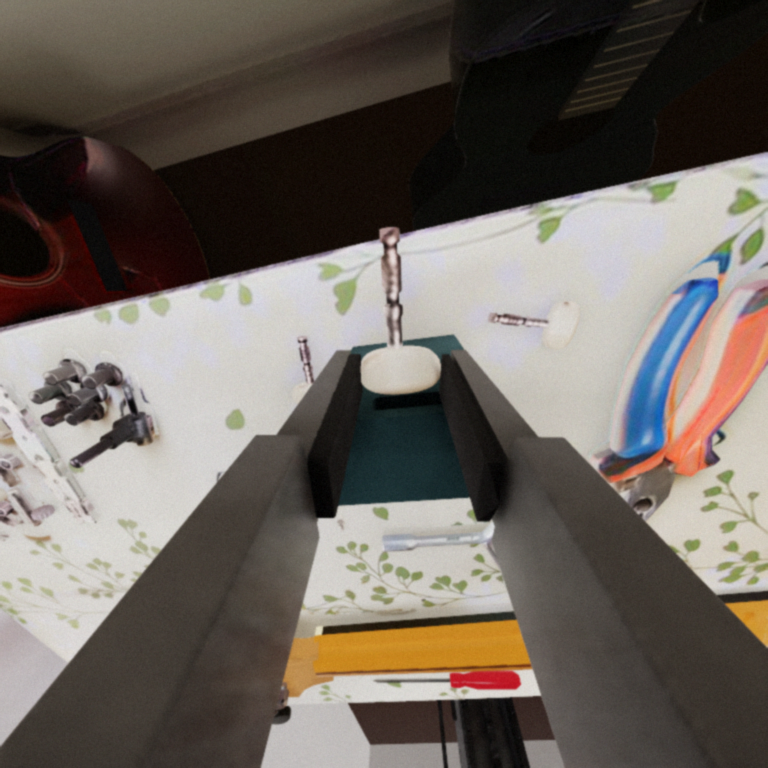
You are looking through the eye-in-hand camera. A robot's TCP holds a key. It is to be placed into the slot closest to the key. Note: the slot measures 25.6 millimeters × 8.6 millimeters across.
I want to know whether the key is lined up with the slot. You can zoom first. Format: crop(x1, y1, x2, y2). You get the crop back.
crop(230, 140, 520, 430)
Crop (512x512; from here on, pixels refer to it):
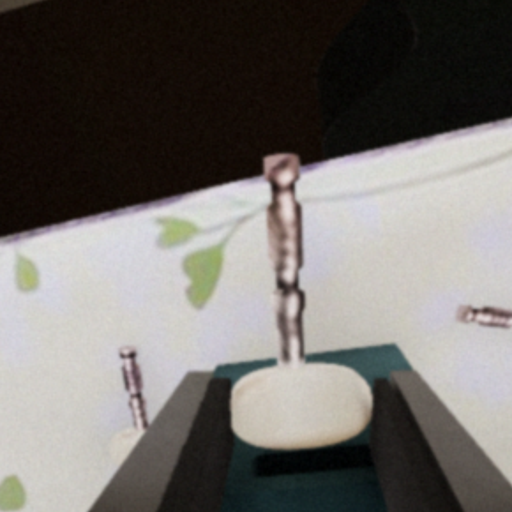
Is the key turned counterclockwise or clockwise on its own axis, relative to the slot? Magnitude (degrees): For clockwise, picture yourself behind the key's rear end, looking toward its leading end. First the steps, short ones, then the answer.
Across its leading end, its midline runs from (252, 449) to (352, 440)
Matched to the slot, that would run from (252, 446) to (354, 442)
So it's rolled about 8° counterclockwise
=> counterclockwise, 8°
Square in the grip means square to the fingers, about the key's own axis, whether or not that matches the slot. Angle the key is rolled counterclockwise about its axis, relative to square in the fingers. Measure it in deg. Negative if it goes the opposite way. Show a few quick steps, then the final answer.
Across its leading end, its midline runs from (252, 449) to (352, 440)
Square in the fingers, that would run from (252, 447) to (353, 441)
So it's rolled about 6° counterclockwise
=> 6
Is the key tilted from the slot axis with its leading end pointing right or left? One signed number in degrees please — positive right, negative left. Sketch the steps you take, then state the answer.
Leading end at (302, 444)
30 mm back along its center line: (292, 259)
If it were straight, that would be at (278, 261)
The difference has a component of 14.2 px right
At about 6.7 px/mm, that's 14.2 / 6.7 = 2.1 mm
Its rear end leans asin(2.1 / 30) = 4° that way, so its leading end points left
=> -4
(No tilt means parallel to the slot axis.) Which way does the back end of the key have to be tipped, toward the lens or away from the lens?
Toward the lens
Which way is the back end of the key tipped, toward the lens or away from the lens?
Away from the lens
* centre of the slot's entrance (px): (325, 459)
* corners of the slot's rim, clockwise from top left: (253, 455), (397, 440), (406, 463), (249, 478)
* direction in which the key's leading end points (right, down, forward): [0.07, 0.95, 0.31]
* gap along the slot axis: 2.9 mm
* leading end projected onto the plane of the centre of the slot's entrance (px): (304, 459)
